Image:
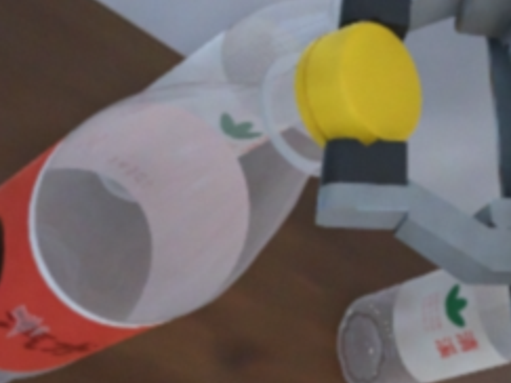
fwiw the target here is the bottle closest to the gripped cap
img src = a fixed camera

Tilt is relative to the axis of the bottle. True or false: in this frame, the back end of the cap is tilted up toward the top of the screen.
False
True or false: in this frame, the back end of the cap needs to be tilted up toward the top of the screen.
True
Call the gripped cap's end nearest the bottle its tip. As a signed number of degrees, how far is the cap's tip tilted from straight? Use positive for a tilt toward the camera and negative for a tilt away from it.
-5°
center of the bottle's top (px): (317, 109)
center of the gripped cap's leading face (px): (342, 95)
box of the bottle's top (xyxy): [264, 52, 362, 173]
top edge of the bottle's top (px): (286, 53)
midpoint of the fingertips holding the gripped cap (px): (326, 88)
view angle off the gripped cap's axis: 49°
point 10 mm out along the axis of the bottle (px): (345, 93)
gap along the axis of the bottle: 8.8 mm
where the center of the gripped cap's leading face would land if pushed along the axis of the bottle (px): (317, 109)
